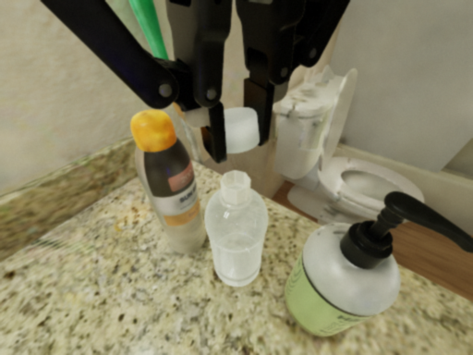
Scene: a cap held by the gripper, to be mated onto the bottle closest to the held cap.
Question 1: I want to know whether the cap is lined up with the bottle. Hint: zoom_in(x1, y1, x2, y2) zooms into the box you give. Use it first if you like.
zoom_in(160, 90, 280, 210)
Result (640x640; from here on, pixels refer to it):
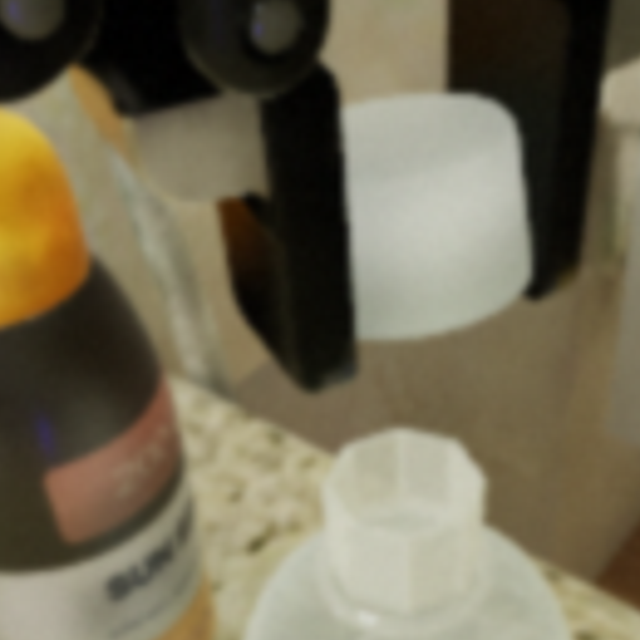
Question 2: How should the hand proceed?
Swing the cap's top 8° right and 9° to the near side, pivoting on its bottom. Move the cap 2.0 mm left. Then slide it straight on.
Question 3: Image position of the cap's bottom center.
(413, 283)
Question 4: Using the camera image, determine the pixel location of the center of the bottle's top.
(402, 481)
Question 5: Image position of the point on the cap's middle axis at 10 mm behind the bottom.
(401, 205)
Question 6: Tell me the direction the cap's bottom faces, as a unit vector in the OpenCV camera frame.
[0.15, 0.81, 0.57]
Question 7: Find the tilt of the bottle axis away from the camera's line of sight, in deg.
46
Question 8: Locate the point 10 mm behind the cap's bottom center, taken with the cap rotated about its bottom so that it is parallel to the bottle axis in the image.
(412, 210)
